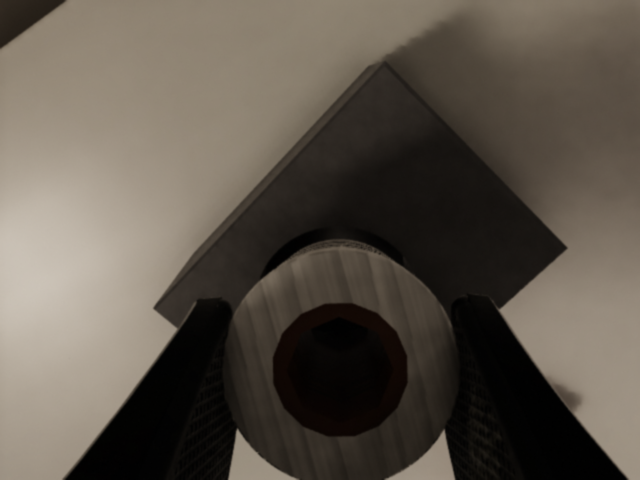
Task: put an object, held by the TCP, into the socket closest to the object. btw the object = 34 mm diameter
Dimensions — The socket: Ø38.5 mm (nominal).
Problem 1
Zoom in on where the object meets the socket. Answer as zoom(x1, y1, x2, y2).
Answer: zoom(140, 110, 510, 480)
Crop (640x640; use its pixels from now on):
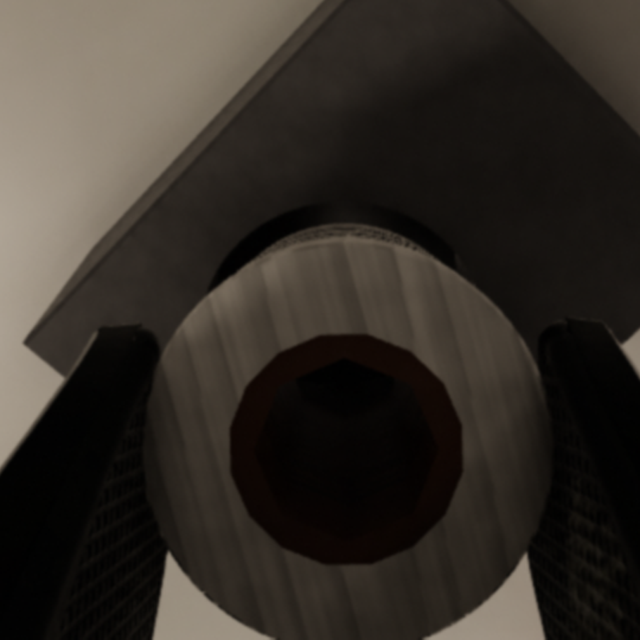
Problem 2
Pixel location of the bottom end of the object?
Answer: (344, 356)
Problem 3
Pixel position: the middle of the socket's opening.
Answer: (341, 339)
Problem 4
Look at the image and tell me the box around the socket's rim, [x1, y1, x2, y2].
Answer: [199, 201, 484, 468]
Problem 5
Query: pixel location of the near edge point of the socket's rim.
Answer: (331, 201)
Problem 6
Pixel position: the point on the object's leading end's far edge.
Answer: (354, 487)
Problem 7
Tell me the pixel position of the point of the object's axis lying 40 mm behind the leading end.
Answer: (345, 432)
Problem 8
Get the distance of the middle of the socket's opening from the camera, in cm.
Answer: 13.5 cm
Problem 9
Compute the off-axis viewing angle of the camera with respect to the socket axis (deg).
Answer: 22 degrees
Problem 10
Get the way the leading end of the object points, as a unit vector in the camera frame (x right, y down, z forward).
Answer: [0.03, -0.03, 1.00]
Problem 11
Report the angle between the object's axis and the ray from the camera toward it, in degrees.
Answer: 10 degrees
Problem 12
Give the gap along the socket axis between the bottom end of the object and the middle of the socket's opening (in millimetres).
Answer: 6.7 mm
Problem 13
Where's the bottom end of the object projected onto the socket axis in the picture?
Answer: (343, 359)
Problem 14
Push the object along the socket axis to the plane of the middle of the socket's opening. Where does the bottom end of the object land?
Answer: (343, 336)
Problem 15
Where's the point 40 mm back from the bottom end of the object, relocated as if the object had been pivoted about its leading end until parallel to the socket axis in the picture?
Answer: (358, 533)
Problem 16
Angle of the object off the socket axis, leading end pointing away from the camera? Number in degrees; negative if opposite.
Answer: 14
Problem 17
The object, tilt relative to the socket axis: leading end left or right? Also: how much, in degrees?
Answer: Right, 1 degree
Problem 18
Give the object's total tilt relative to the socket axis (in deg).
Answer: 14 degrees
